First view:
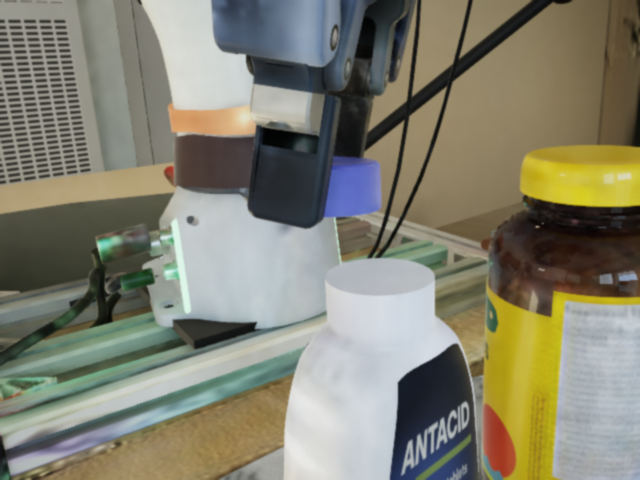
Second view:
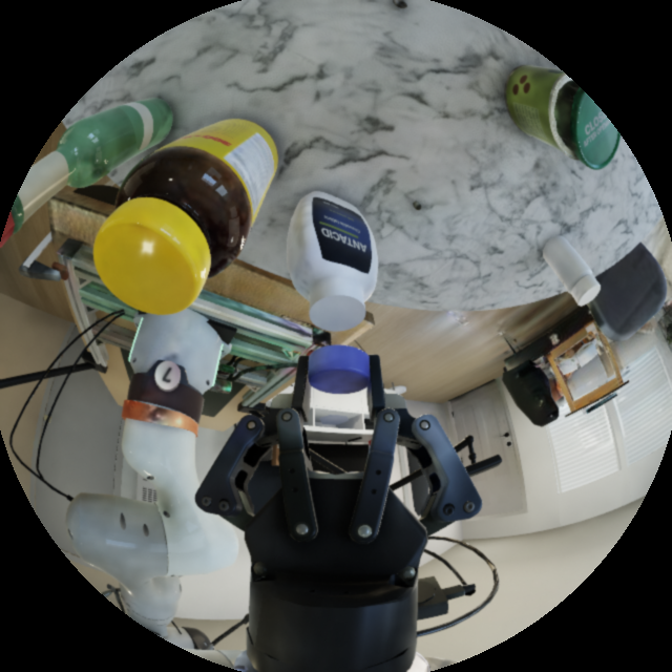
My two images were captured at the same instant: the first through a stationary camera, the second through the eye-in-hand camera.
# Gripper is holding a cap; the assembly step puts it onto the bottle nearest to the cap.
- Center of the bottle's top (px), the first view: (379, 274)
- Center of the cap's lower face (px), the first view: (319, 207)
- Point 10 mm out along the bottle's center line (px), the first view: (378, 245)
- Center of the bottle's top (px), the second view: (337, 315)
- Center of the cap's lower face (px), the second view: (339, 361)
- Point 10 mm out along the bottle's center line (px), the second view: (338, 328)
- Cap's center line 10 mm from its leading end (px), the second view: (339, 375)
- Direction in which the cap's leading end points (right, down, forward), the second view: [0.02, -0.82, 0.57]
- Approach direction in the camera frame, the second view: [-0.06, -0.83, 0.55]
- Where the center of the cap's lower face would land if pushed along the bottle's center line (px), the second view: (337, 332)
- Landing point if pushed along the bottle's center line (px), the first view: (323, 270)
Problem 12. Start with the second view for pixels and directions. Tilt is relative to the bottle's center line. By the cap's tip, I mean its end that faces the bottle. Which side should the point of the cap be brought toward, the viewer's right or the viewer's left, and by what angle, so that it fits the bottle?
The viewer's left, 5°
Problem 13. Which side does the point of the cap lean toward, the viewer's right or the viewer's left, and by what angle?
The viewer's right, 5°
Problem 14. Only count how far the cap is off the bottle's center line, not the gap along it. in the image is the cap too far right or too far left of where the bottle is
too far left
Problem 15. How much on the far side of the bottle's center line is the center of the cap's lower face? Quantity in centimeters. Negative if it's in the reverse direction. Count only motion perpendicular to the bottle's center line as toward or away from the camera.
1.9
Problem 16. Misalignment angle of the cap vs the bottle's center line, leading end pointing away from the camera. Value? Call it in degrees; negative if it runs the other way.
2
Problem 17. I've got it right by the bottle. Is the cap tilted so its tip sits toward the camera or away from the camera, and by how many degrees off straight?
Tip away from the camera, 2°
